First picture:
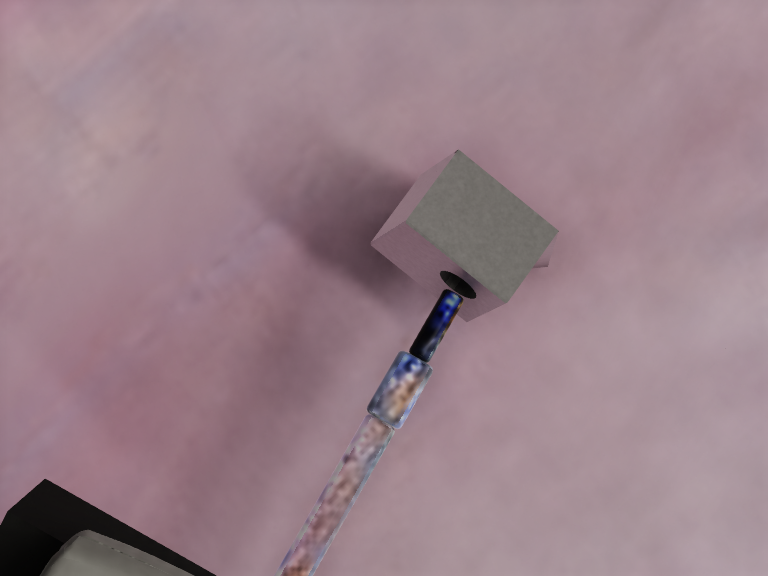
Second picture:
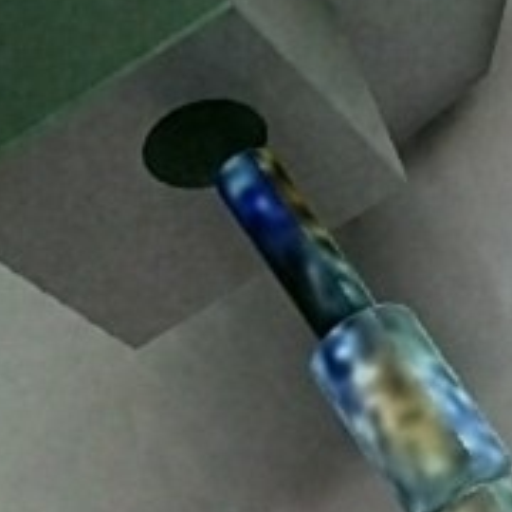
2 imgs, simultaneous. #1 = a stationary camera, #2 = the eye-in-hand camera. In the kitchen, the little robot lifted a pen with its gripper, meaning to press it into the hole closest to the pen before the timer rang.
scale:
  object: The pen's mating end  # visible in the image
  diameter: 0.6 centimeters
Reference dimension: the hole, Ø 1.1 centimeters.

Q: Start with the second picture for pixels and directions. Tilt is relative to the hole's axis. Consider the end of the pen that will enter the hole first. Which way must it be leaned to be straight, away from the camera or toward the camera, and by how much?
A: Away from the camera, 9.3°
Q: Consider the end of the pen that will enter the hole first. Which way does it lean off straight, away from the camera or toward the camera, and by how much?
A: Toward the camera, 9.3°
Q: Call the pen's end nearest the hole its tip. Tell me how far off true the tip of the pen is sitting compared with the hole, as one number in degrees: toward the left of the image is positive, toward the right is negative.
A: 11.9°
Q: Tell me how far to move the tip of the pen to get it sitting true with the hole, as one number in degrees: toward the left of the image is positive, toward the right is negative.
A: -11.9°
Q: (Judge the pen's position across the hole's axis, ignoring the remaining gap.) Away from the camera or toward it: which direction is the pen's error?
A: Away from the camera.
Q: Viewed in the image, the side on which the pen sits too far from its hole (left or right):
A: Right
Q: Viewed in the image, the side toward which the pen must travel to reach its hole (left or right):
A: Left
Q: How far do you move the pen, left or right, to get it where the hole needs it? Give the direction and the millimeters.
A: 2 mm left
